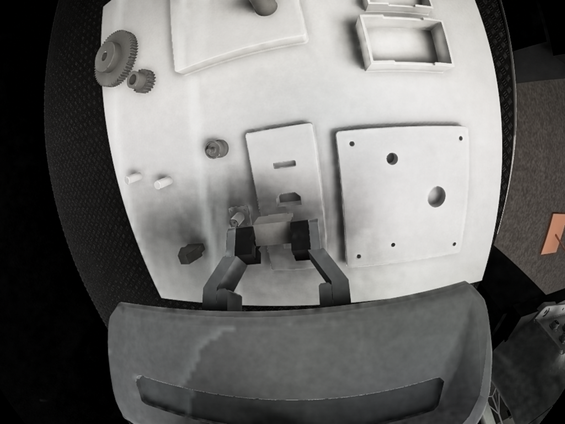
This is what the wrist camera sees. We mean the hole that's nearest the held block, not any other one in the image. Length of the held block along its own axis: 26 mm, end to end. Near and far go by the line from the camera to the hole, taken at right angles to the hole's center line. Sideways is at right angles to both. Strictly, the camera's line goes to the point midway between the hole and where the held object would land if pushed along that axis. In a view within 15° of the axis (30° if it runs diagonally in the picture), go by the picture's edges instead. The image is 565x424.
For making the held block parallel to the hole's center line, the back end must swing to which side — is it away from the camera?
Yes
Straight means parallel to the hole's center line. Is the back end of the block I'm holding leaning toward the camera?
Yes.
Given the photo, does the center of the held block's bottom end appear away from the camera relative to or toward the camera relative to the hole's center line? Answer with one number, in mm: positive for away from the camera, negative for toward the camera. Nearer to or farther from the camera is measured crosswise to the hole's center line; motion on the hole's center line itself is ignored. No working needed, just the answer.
5
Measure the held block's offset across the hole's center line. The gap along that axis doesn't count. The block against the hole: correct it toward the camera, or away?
toward the camera
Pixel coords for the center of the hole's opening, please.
[288, 199]
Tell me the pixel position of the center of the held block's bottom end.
[278, 219]
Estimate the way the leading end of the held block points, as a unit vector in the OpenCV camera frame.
[0.11, -0.26, 0.96]
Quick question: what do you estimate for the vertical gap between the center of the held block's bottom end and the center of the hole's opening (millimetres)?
31 mm
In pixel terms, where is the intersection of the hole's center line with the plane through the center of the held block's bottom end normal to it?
[281, 213]
